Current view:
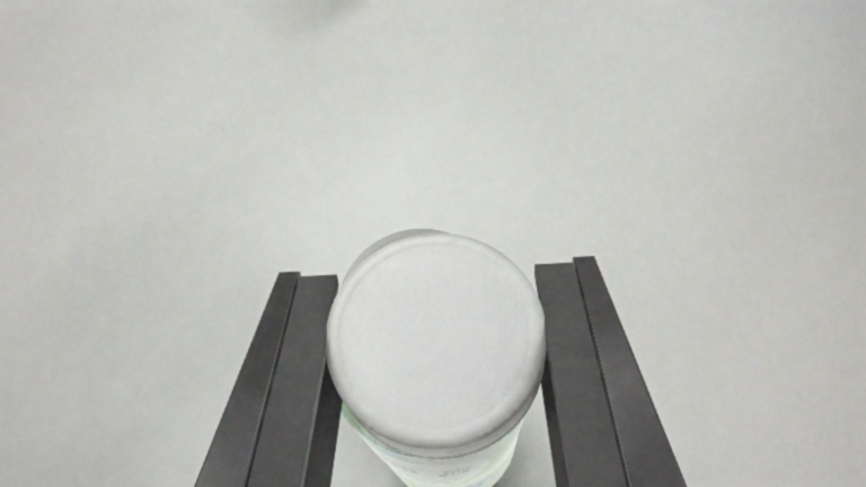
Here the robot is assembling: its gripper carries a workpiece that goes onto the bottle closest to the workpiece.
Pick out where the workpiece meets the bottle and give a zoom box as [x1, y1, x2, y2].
[240, 10, 690, 460]
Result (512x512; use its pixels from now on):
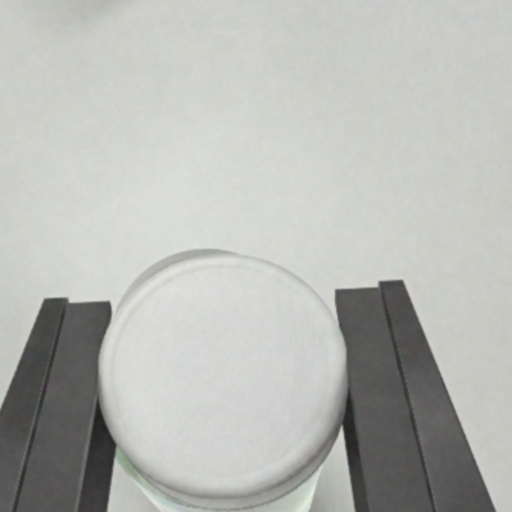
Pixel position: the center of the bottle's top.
(203, 333)
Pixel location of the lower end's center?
(226, 387)
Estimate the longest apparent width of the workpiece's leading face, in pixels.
238
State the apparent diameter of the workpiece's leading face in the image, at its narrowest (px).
232
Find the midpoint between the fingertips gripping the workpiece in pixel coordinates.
(225, 331)
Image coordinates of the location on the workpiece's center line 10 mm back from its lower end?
(222, 372)
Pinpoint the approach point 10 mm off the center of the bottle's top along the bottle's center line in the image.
(199, 315)
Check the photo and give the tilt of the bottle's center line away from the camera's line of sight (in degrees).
19
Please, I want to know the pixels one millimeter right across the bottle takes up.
5.4
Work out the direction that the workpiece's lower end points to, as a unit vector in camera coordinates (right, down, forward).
[0.07, 0.39, 0.92]
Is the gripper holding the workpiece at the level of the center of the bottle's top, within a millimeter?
no
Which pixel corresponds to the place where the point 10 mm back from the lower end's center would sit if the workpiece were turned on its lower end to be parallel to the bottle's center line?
(223, 371)
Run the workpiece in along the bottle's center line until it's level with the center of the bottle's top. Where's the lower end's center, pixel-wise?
(228, 398)
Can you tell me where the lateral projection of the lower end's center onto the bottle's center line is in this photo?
(200, 320)
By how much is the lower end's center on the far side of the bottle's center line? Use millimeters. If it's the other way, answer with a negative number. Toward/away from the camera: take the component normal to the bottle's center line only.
-12.9
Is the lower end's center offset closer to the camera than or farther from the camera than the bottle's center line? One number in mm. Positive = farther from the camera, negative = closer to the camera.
-12.9
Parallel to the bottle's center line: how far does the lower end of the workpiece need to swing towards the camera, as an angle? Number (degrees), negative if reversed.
1
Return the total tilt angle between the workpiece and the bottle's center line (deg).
1
